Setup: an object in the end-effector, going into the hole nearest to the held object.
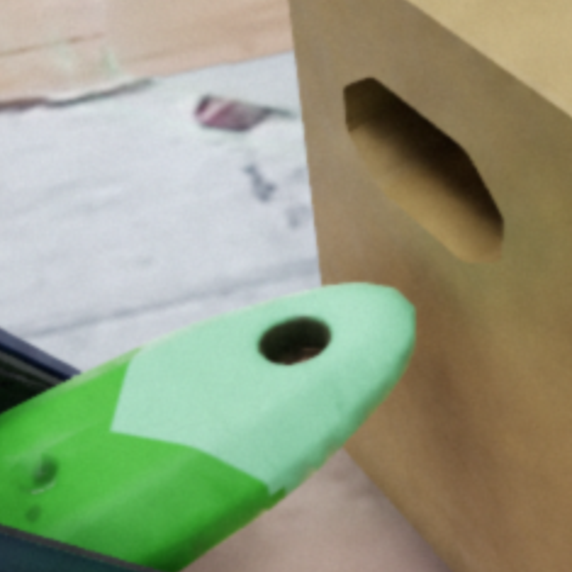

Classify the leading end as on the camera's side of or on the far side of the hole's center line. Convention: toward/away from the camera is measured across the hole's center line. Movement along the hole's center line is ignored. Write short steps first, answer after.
Leading end at [406, 306], hole at [418, 170]
Gap along the axis ≈ 4.8 mm
Pushed straight in, it lands at [437, 289]
Its miss has a component of 39.8 px away from the camera
Scale that way ≈ 3.68 px/mm
Offset = 39.8 / 3.68 = 10.8 mm
So: Far side
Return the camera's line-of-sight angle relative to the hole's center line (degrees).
63°
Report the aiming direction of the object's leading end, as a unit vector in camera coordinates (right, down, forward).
[0.83, -0.48, 0.29]
